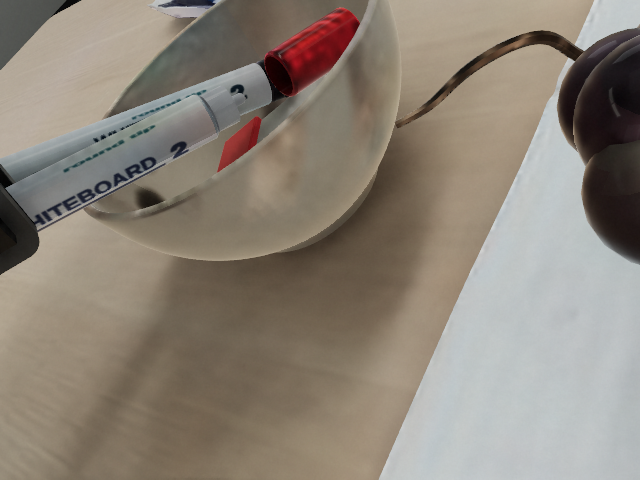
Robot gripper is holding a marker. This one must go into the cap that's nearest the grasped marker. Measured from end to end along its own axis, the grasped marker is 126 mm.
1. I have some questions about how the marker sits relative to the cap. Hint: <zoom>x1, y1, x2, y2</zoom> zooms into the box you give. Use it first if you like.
<zoom>110, 10, 310, 210</zoom>
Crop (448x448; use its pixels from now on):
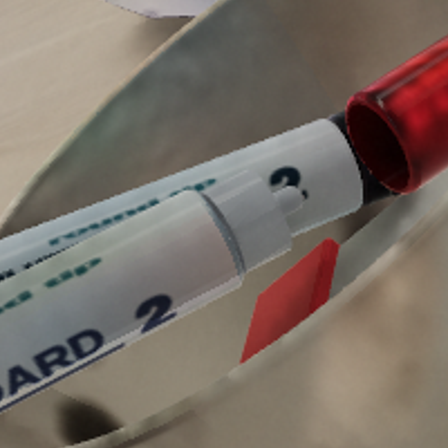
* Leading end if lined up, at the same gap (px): (303, 197)
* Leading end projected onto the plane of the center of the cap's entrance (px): (376, 143)

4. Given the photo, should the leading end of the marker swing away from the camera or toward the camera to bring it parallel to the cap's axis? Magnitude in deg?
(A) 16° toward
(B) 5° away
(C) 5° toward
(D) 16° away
B
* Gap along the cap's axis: 13.1 mm

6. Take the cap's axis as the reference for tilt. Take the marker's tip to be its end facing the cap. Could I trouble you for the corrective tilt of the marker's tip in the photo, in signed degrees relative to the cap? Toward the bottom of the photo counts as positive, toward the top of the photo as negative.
-6°

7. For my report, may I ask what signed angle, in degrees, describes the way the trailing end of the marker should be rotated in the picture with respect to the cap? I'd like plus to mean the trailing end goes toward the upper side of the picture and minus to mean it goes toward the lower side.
-6°
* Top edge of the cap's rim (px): (352, 105)
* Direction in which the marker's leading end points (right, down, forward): [0.81, -0.51, 0.27]
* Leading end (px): (301, 193)
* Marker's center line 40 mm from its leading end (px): (23, 336)
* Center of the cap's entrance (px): (378, 147)
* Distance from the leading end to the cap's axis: 0.6 mm
